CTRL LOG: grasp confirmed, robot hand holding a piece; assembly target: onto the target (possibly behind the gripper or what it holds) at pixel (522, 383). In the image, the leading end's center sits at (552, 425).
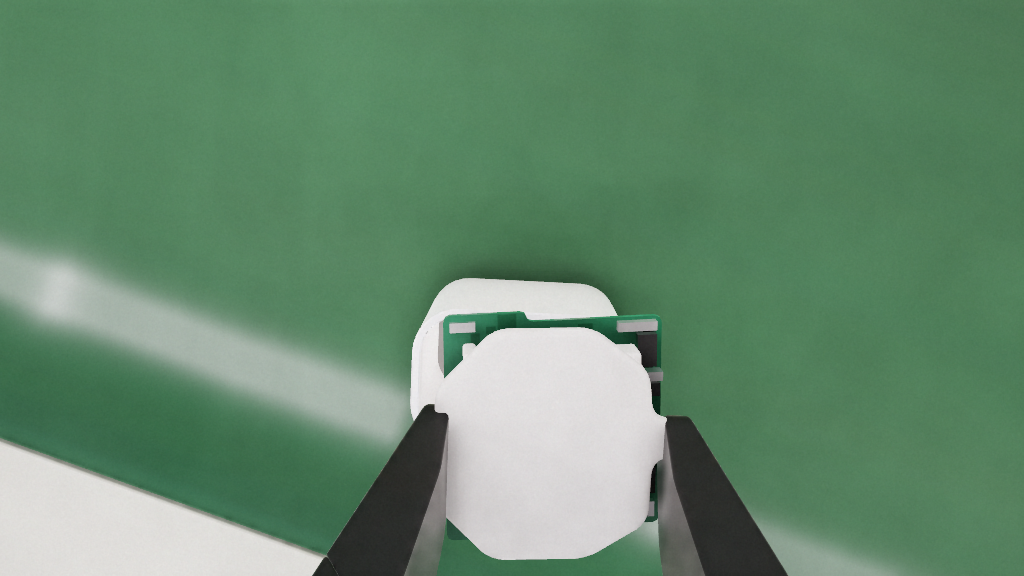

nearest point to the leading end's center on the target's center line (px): (522, 419)

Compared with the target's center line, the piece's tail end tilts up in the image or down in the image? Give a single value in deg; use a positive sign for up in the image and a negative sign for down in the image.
0
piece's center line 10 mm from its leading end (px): (554, 444)
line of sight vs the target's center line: 14 degrees
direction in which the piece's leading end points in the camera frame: [0.01, -0.15, 0.99]
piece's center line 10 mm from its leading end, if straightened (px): (554, 444)

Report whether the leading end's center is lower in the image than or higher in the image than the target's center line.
lower

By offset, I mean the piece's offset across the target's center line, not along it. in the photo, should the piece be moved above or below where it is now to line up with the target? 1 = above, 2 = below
1

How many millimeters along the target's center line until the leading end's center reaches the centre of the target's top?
Hard to tell when looking along the axis: roughly 17 to 37 mm. A look from the side would help.
